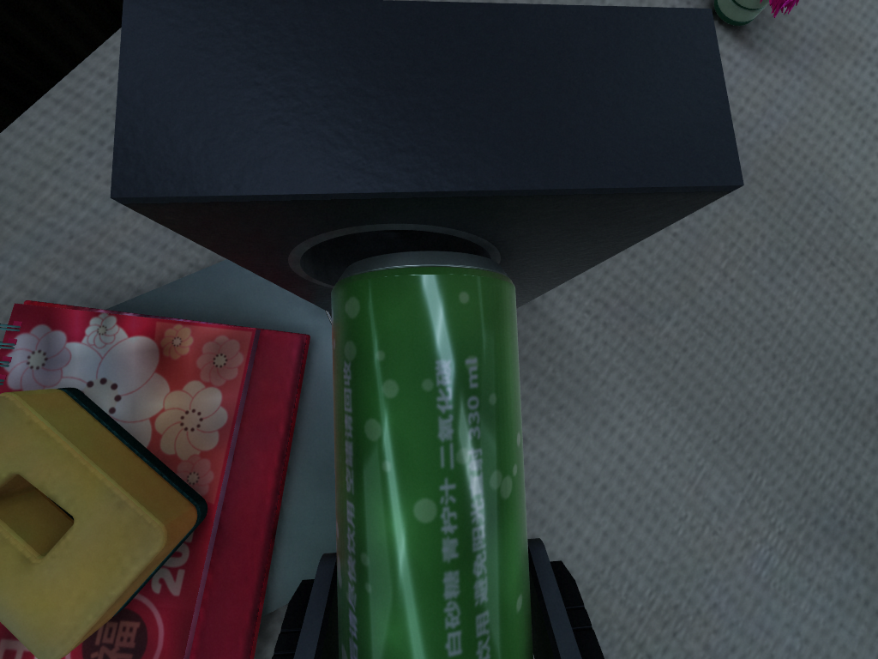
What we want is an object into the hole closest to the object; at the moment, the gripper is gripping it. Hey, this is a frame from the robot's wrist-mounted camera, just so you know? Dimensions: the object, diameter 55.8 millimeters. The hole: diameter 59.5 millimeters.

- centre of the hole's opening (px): [400, 271]
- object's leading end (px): [424, 273]
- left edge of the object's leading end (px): [345, 274]
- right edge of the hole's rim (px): [488, 268]
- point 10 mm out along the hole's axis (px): [401, 300]
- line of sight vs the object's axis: 76°
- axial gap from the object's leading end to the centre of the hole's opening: 2.3 mm
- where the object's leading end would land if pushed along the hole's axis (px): [423, 266]
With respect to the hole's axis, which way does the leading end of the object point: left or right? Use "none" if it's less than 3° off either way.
none
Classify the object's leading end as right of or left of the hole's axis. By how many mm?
right, 7.8 mm
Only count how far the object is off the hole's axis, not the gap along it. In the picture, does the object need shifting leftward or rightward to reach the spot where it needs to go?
It needs shifting leftward.
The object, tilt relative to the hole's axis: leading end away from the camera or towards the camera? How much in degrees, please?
towards, 4°
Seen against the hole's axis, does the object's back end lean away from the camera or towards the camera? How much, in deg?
away, 4°
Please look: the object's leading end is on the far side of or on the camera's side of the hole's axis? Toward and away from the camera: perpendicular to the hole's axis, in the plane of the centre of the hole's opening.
camera's side
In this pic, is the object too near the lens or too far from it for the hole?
Too near
